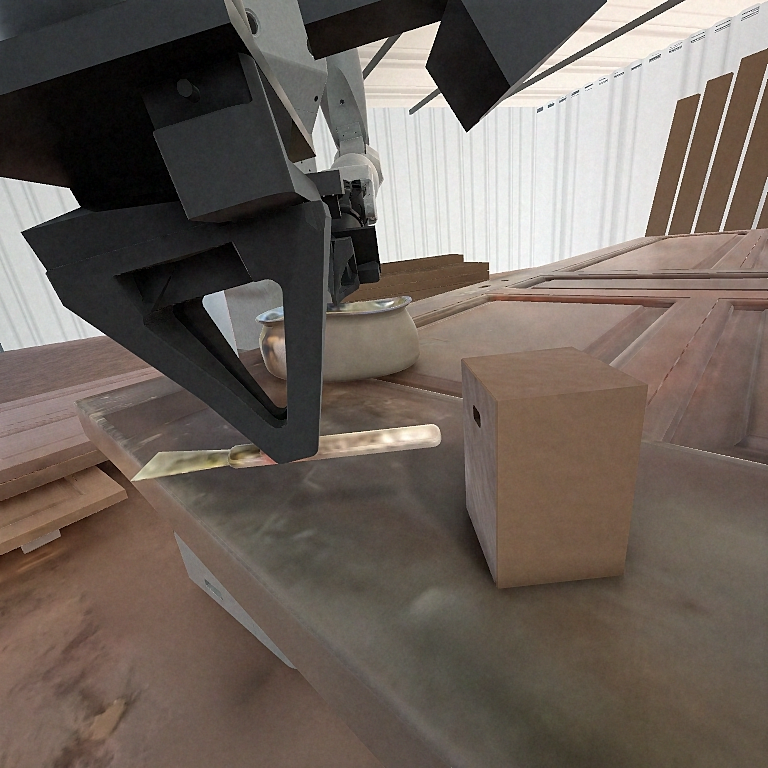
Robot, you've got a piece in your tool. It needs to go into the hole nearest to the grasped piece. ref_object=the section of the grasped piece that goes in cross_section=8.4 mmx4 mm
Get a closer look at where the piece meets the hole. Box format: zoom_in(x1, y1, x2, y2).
zoom_in(340, 320, 520, 500)
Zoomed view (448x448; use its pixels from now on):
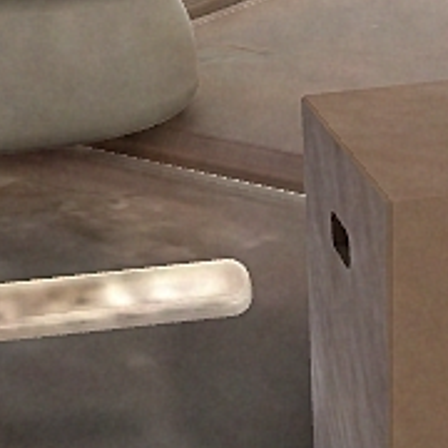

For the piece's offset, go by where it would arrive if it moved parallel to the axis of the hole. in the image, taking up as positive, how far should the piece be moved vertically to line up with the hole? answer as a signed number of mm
+5.0 mm

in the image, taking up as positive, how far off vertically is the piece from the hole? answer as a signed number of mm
-5.0 mm

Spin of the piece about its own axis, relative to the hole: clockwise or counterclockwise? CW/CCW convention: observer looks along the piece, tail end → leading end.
Clockwise

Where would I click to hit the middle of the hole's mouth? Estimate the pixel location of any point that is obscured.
(340, 239)

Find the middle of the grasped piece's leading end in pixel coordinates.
(250, 284)

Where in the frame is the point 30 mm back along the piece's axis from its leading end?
(41, 307)

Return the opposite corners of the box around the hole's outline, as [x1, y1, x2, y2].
[331, 211, 350, 269]

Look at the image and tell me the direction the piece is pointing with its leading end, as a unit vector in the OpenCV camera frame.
[0.99, -0.11, 0.00]

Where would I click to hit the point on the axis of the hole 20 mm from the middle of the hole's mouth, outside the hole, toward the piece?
(199, 254)

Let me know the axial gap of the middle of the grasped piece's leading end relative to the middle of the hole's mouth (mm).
13.1 mm

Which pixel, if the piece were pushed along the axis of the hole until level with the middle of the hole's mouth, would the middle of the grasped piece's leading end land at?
(341, 275)

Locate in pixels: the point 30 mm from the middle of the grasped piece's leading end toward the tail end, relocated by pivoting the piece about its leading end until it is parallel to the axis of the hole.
(41, 307)

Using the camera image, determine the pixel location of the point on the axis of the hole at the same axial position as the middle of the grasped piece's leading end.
(248, 249)
